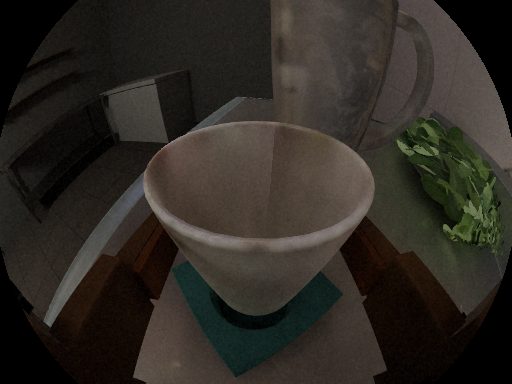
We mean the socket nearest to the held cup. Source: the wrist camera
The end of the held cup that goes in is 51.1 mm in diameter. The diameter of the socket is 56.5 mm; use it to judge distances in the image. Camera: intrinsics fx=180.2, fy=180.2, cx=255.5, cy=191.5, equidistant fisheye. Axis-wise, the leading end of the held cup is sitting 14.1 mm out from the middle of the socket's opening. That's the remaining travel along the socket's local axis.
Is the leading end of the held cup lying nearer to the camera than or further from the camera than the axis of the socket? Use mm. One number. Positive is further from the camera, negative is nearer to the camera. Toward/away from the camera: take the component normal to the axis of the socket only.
0.2
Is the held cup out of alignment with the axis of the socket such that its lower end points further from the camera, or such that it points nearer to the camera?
nearer
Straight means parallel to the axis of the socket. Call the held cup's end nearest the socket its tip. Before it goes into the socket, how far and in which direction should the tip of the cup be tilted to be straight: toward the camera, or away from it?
6.2° away from the camera
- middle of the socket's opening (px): (253, 286)
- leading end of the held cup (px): (256, 279)
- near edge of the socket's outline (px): (252, 329)
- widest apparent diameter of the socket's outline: 88 px
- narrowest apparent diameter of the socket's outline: 81 px
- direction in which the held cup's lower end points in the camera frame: [-0.01, 0.79, 0.61]
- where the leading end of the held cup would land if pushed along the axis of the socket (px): (255, 286)
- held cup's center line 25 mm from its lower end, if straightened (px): (257, 261)
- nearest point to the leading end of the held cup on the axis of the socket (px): (253, 279)
